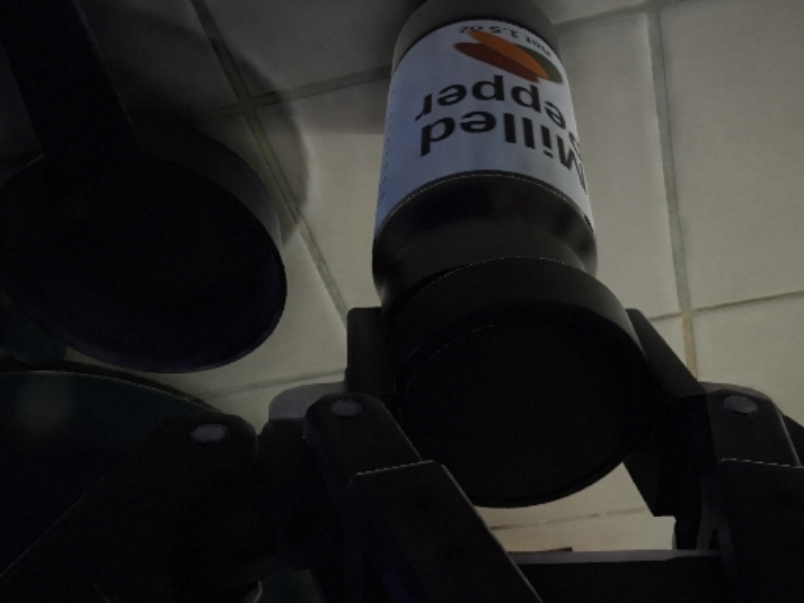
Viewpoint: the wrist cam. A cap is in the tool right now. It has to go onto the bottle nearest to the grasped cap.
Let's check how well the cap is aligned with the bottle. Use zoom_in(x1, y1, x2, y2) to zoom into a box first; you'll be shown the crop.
zoom_in(324, 90, 804, 570)
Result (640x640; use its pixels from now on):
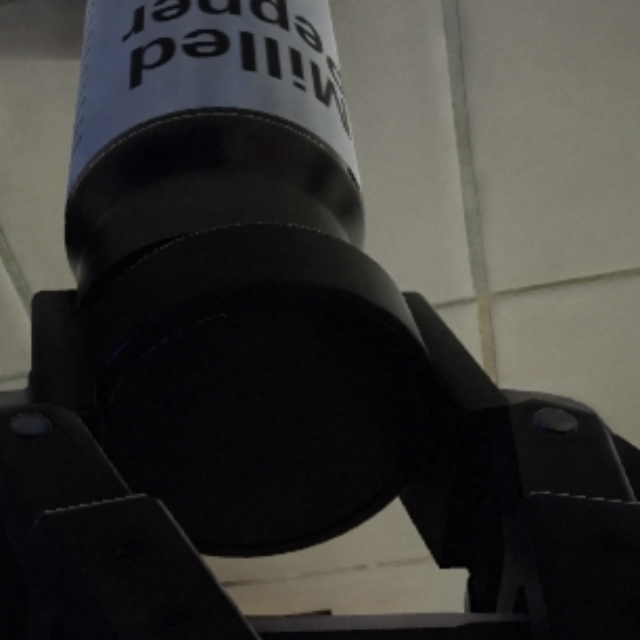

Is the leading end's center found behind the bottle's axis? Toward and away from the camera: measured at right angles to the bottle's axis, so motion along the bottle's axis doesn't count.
no

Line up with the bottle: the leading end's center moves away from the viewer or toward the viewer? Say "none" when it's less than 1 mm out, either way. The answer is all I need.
away

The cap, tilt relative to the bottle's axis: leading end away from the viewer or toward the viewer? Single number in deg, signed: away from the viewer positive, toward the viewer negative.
8

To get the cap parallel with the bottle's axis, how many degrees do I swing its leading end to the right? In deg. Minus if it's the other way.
6

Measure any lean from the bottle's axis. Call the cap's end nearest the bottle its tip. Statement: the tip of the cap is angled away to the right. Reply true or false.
false

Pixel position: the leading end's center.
(244, 365)

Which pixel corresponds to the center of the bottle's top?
(217, 340)

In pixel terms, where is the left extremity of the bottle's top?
(72, 346)

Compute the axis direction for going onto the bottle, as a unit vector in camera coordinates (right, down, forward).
[0.04, -0.69, 0.73]

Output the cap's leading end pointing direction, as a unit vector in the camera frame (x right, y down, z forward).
[-0.05, -0.57, 0.82]

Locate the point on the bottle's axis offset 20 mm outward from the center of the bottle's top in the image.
(221, 456)

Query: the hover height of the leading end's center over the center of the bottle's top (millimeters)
6.5

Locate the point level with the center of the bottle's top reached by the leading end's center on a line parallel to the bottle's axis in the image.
(242, 329)

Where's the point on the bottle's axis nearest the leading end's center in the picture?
(218, 376)

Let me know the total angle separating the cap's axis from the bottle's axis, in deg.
10
